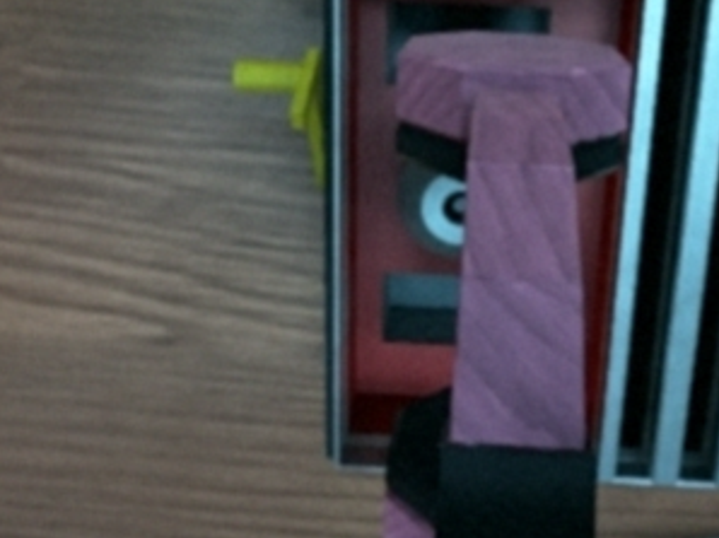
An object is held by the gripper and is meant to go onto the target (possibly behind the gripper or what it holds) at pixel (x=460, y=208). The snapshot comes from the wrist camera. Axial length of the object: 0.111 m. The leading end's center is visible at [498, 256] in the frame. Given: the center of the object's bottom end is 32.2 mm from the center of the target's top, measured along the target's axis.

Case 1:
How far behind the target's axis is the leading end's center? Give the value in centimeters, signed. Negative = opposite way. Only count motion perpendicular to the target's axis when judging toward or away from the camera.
-0.3

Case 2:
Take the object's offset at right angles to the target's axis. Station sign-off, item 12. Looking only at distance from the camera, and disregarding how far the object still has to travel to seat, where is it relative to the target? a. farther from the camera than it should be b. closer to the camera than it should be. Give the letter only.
b

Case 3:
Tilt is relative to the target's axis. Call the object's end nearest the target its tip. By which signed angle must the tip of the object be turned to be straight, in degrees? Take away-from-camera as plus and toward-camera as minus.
-5°
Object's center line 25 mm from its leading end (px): [498, 306]
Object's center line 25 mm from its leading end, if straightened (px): [500, 315]
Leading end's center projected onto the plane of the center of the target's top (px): [496, 199]
